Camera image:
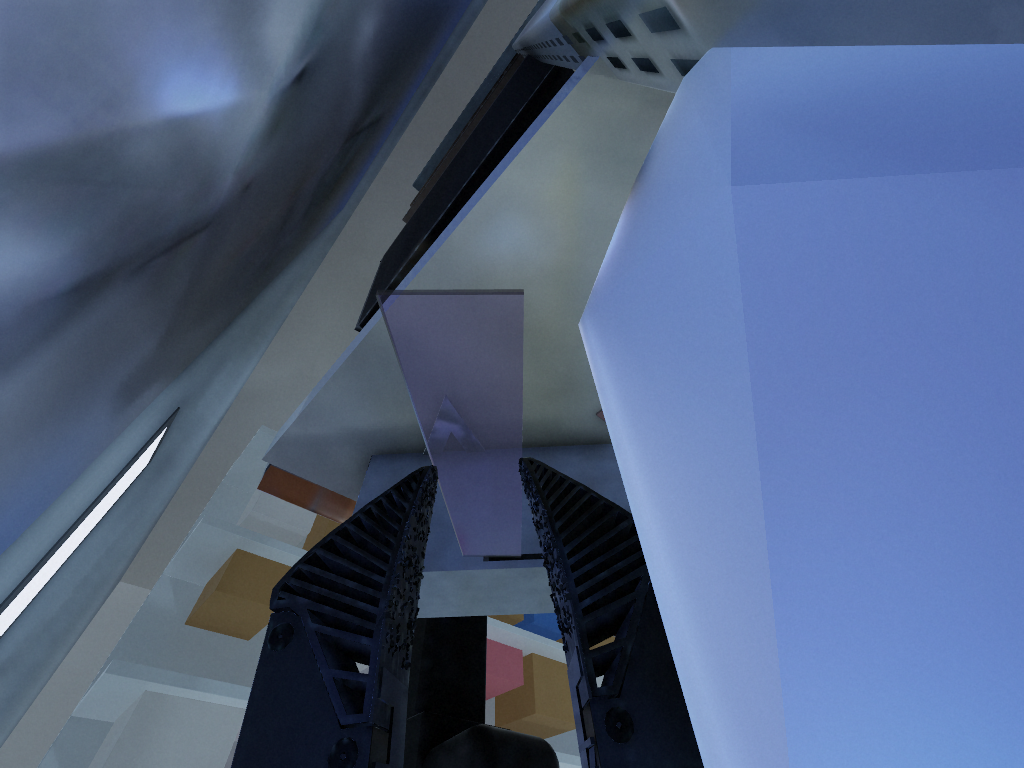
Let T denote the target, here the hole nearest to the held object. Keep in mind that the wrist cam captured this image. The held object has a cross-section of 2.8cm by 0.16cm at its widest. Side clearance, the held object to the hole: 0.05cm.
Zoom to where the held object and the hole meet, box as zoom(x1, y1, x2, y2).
zoom(410, 360, 630, 580)
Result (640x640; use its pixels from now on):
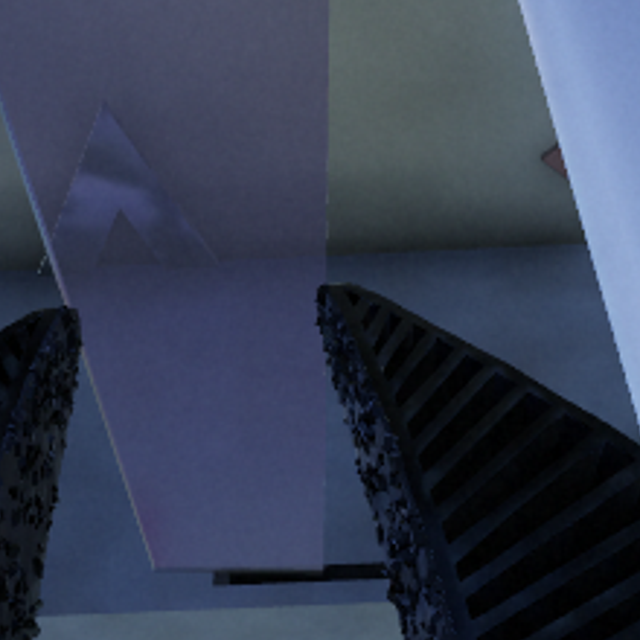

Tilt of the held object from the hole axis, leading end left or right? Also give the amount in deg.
1° left

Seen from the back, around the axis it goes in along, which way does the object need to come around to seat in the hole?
Counterclockwise

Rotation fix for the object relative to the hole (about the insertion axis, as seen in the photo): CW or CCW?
CCW

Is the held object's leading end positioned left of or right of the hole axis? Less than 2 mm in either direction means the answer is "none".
left

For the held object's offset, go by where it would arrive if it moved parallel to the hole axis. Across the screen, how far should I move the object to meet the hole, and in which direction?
12.3 mm to the right

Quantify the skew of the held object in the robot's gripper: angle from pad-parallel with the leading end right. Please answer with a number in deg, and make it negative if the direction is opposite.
0

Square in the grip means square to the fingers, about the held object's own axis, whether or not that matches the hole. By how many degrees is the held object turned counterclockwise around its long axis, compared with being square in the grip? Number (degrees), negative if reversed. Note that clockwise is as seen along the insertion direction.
-6

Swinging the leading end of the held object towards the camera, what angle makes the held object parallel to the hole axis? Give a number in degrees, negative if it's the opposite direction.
13

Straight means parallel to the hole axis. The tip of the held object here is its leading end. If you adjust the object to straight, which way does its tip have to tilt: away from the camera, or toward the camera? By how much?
Toward the camera, 13 degrees
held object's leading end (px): (238, 568)
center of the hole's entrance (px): (314, 573)
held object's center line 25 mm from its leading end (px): (230, 516)
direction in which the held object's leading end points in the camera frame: [0.01, 0.63, 0.78]
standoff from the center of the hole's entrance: 3.1 mm
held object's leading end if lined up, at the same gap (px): (313, 563)
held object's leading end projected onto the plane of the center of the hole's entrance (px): (240, 578)
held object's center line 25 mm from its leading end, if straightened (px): (225, 480)
